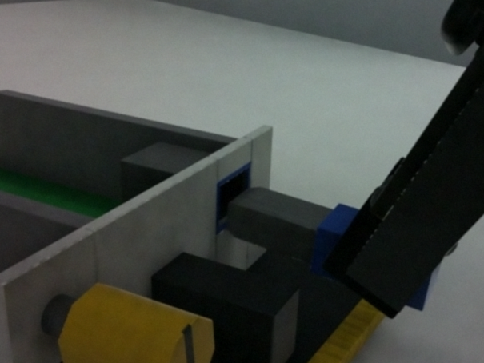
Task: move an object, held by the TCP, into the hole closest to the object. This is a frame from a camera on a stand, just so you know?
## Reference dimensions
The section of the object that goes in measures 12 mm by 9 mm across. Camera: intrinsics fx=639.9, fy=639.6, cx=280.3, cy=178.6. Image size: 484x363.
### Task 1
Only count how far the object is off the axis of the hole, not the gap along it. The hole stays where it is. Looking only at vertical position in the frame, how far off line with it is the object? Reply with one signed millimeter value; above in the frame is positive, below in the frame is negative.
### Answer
-2 mm
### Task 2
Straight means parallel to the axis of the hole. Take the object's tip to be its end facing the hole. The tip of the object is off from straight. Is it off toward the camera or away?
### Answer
toward
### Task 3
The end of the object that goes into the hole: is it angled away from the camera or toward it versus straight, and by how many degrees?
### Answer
Toward the camera, 2°
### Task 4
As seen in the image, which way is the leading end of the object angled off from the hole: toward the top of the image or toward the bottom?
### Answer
top
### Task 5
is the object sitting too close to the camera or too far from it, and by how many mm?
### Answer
too close to the camera, 2 mm
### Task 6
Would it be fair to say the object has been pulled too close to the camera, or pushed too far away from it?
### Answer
pulled
